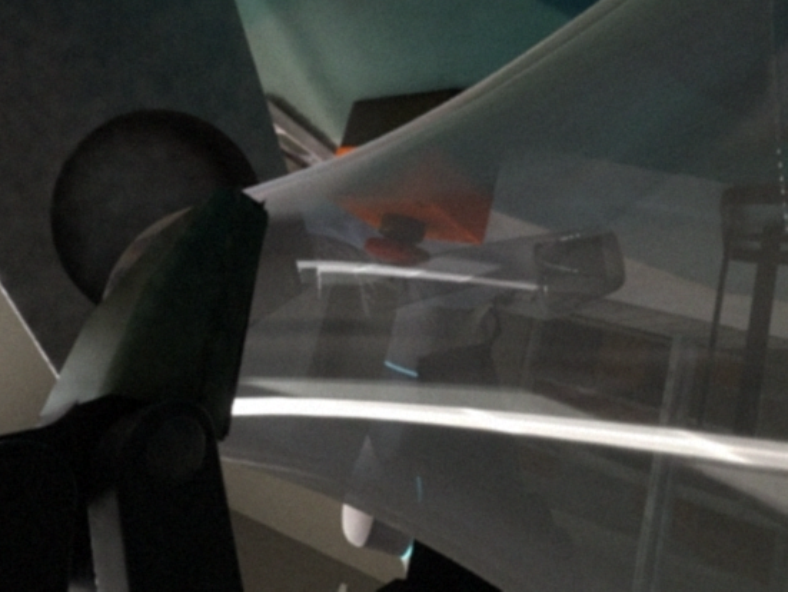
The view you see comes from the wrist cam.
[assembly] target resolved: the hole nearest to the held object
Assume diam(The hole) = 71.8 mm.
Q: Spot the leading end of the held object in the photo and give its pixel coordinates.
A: [221, 320]

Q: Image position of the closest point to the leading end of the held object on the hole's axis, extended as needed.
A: [209, 223]

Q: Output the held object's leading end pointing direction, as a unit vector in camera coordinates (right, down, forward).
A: [-0.72, 0.12, 0.69]

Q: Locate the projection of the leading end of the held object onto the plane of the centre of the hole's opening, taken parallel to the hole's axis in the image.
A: [187, 305]

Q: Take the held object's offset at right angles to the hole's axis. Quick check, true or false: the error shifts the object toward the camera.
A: False

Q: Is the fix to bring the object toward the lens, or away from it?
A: Toward the lens, 13 mm.

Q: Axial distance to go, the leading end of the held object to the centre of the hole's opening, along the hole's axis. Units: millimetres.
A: 24 mm

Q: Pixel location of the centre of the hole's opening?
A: [175, 219]

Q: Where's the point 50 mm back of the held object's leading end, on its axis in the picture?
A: [339, 318]

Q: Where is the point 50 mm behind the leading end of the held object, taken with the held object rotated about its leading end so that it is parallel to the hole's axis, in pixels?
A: [331, 367]

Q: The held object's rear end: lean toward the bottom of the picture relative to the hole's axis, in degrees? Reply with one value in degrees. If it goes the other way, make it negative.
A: -13

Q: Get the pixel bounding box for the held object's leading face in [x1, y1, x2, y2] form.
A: [97, 208, 305, 443]
